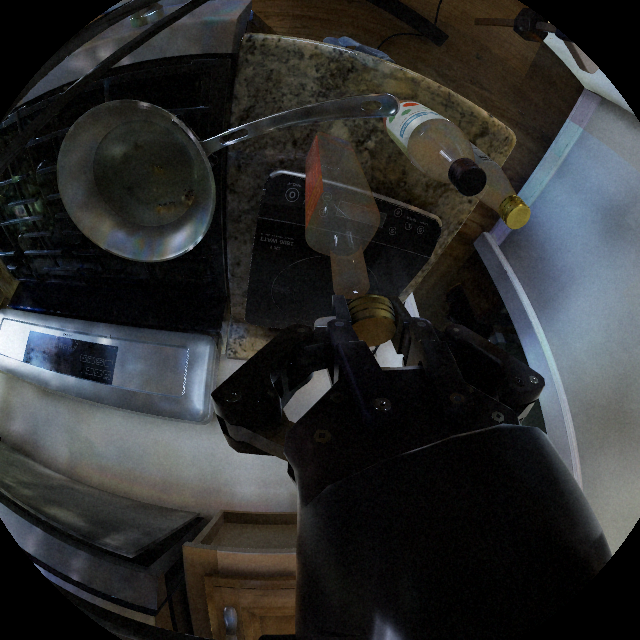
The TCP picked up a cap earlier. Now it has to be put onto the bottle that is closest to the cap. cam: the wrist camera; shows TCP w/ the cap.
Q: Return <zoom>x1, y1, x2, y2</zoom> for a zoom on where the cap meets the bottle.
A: <zoom>290, 240, 400, 350</zoom>
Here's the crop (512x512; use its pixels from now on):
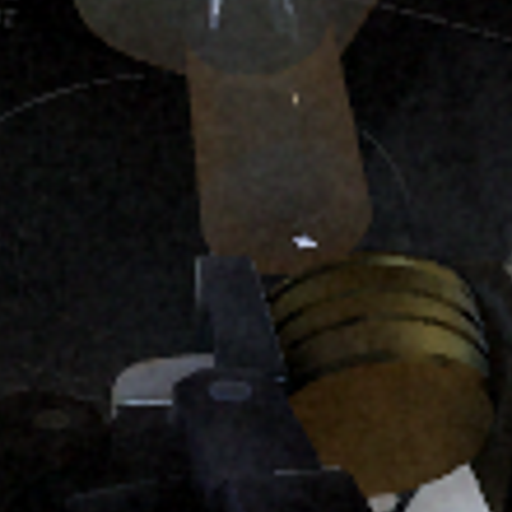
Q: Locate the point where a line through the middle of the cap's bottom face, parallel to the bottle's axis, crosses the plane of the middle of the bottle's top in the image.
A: [339, 201]
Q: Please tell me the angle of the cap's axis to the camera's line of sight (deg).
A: 51°
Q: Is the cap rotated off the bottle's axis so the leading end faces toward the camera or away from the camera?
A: away
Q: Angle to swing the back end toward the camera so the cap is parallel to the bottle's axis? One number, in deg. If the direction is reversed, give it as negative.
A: -6
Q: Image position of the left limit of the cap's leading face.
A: [247, 349]
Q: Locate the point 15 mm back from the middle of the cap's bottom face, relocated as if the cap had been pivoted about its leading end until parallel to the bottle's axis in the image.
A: [379, 430]
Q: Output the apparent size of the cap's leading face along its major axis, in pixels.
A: 233 px
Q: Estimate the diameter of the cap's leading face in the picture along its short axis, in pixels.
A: 148 px
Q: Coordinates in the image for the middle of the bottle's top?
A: [287, 222]
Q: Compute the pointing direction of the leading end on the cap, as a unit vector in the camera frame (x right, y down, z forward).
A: [-0.01, -0.79, 0.62]
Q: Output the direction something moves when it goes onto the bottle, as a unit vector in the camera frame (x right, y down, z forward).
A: [-0.04, -0.84, 0.54]
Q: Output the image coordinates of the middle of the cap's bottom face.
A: [362, 331]
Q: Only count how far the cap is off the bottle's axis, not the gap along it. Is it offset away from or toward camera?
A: Toward
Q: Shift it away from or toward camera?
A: Away
